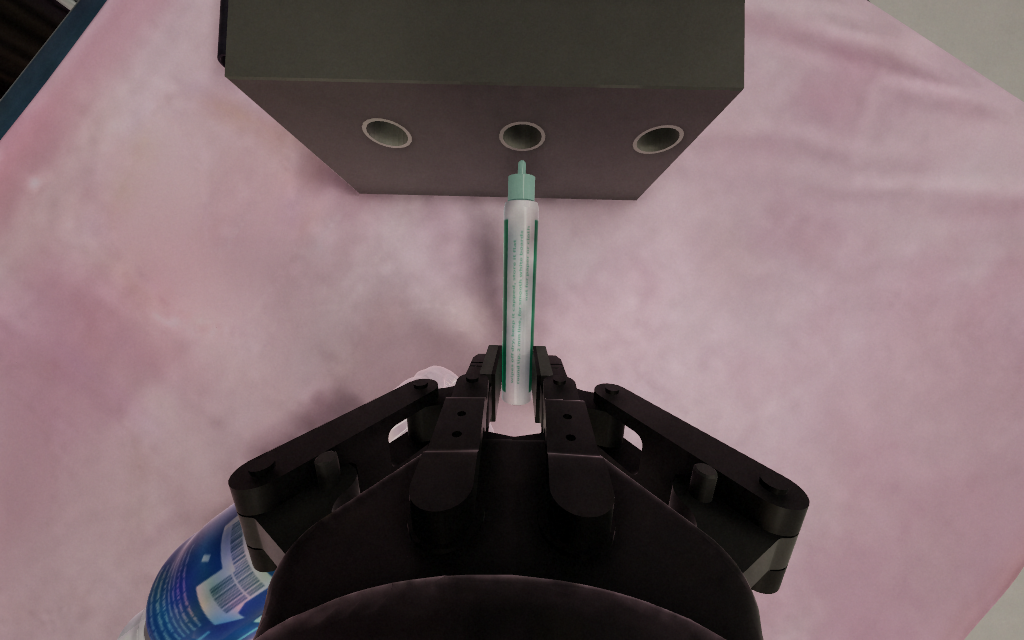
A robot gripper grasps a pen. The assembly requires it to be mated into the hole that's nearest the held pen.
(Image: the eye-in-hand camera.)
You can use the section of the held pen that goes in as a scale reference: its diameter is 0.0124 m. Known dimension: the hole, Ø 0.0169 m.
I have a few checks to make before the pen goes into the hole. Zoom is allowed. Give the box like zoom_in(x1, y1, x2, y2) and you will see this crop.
zoom_in(400, 90, 570, 260)
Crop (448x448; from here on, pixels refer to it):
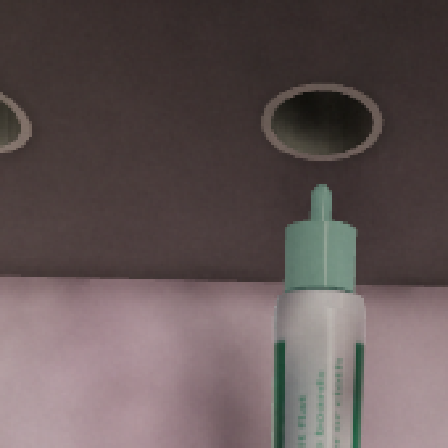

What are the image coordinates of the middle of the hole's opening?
(322, 125)

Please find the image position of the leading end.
(321, 184)

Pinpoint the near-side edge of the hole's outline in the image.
(322, 90)

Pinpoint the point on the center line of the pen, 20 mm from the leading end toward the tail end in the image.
(318, 306)

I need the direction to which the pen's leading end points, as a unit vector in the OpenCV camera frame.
[0.02, -0.98, -0.19]

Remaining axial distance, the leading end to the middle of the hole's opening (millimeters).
6.9 mm

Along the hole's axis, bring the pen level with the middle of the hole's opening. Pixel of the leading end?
(322, 145)

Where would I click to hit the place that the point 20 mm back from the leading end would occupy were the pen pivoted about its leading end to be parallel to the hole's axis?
(318, 298)

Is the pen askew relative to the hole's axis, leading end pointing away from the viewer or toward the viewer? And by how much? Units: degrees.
Toward, 13°

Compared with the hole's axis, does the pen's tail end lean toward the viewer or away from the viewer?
Away

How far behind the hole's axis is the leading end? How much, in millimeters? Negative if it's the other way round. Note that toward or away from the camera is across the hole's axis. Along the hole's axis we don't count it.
5.7
